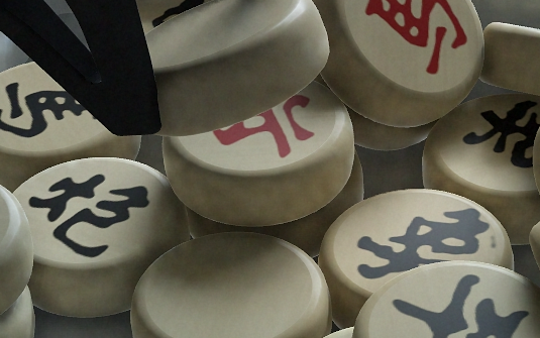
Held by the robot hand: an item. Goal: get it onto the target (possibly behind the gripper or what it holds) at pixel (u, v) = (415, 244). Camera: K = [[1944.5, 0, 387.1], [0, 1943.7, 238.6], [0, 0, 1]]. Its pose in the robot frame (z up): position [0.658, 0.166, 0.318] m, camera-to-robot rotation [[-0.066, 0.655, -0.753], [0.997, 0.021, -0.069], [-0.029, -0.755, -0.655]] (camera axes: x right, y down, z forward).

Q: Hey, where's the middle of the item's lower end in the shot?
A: (236, 92)
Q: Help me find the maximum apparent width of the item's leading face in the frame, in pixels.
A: 201 px
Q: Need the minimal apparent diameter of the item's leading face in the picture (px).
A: 63 px
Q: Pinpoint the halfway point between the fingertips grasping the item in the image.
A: (209, 76)
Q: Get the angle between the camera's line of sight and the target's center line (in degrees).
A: 49°
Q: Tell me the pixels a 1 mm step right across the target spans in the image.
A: 4.3
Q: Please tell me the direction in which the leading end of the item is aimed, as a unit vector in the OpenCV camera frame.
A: [0.33, 0.85, 0.40]
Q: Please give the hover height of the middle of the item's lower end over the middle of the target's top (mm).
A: 44.6 mm
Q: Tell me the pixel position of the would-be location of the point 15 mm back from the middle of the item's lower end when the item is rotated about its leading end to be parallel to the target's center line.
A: (231, 35)
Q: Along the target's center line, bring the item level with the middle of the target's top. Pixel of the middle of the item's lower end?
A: (252, 244)
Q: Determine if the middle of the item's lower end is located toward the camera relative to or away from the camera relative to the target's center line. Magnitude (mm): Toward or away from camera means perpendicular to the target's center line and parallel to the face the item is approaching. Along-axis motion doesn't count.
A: Away, 3.5 mm
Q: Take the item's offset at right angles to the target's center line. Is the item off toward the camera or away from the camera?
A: away from the camera
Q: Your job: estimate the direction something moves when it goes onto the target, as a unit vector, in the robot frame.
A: [0.00, 0.00, -1.00]
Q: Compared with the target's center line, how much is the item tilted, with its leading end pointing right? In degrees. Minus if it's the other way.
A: 17
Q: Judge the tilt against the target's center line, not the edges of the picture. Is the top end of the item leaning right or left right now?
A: Left
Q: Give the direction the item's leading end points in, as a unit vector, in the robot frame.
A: [0.23, 0.32, -0.92]
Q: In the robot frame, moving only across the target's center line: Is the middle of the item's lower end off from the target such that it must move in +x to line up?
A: No
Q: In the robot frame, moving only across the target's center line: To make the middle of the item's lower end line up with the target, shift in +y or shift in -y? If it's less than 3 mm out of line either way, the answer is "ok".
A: +y
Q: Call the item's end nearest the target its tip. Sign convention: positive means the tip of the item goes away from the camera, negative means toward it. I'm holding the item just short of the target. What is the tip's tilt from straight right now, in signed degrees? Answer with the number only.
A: -17
